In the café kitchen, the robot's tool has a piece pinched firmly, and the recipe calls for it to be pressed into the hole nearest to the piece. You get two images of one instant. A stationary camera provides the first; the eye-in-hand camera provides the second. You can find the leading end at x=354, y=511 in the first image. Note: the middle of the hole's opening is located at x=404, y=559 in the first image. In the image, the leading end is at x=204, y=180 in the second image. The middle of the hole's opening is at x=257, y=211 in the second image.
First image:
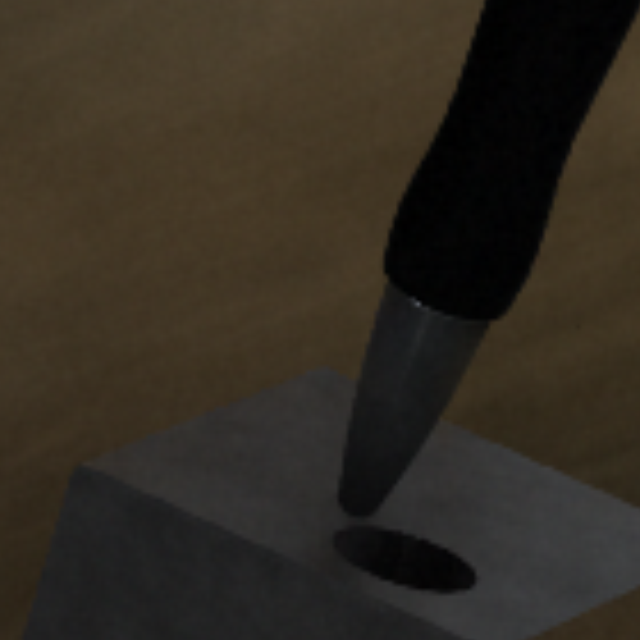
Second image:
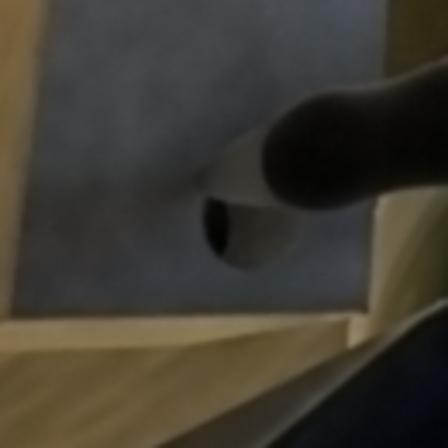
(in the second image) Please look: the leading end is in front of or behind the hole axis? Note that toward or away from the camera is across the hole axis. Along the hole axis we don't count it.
In front

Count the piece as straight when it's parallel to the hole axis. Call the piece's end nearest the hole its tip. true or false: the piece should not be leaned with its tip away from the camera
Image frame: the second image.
false

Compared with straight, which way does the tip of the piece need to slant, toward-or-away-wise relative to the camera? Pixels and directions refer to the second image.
Away from the camera
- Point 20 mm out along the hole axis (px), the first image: x=486, y=296
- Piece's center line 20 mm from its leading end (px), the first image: x=456, y=259
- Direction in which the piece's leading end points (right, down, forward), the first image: [-0.37, 0.87, 0.31]
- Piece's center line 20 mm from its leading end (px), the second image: x=323, y=152
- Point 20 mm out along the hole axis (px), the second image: x=359, y=186
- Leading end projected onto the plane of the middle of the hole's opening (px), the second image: x=201, y=181
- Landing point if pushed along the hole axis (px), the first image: x=351, y=520
